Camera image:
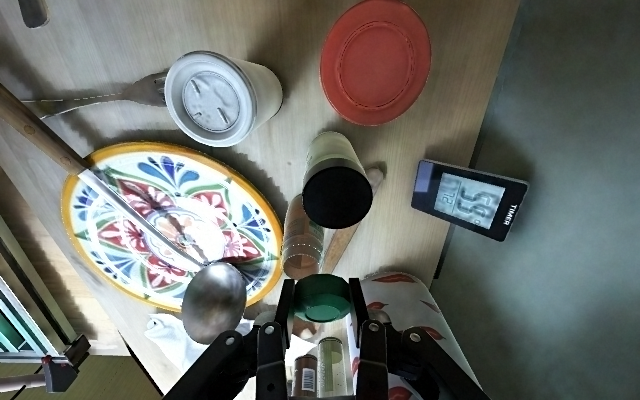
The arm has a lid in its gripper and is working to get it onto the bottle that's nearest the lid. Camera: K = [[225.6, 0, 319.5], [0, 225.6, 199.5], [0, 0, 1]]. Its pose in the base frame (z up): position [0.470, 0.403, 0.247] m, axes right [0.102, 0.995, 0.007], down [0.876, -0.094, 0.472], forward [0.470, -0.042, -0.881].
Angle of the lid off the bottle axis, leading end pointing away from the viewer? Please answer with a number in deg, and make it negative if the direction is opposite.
-10
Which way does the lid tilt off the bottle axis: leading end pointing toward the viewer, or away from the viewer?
Toward
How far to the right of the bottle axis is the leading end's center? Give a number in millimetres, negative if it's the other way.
16.3
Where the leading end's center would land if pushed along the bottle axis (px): [321, 263]
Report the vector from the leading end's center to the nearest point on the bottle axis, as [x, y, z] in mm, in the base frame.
[4.2, -17.1, 0.0]
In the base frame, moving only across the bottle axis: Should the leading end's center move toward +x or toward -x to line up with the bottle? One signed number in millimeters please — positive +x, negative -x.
4.2
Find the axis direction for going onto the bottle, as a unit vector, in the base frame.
[0.00, 0.00, -1.00]
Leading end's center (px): [321, 289]
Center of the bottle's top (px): [301, 269]
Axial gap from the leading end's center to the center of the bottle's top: 26.3 mm
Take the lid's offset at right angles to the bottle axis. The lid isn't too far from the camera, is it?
No, it isn't.
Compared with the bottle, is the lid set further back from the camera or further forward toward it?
Further forward
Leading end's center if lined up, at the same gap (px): [299, 295]
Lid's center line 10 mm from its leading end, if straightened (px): [321, 302]
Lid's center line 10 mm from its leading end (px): [321, 303]
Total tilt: 10 degrees
